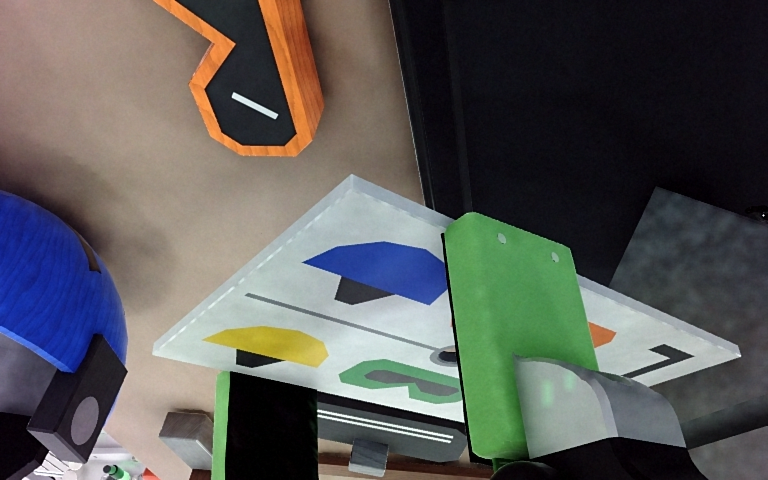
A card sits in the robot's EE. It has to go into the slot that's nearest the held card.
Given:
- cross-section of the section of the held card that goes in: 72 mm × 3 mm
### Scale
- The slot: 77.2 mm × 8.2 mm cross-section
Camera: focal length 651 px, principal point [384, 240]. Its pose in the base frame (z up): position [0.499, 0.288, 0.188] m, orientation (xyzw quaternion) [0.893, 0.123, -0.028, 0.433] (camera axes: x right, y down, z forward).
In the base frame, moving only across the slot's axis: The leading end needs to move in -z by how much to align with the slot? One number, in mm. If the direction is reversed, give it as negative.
-0.1
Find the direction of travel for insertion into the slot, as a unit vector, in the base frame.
[0.94, -0.33, 0.00]
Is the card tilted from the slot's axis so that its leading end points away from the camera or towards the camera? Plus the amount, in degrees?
away, 14 degrees
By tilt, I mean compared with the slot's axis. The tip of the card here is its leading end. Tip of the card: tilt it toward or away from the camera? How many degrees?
Toward, 14°
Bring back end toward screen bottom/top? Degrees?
Toward screen top, 6°
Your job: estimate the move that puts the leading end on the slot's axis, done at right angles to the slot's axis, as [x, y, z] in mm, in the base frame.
[0.3, 0.7, 0.1]
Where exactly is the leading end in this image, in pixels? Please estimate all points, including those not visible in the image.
[607, 394]
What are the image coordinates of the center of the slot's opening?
[693, 433]
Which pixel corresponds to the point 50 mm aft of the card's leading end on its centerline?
[474, 354]
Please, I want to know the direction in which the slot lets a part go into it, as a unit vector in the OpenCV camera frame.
[0.85, 0.43, 0.31]
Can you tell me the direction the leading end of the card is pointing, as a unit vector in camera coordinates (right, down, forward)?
[0.79, 0.31, 0.54]
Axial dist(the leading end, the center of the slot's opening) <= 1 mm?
no
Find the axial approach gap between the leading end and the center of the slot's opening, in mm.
31.7 mm
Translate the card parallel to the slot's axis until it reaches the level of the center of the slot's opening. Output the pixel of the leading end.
[691, 434]
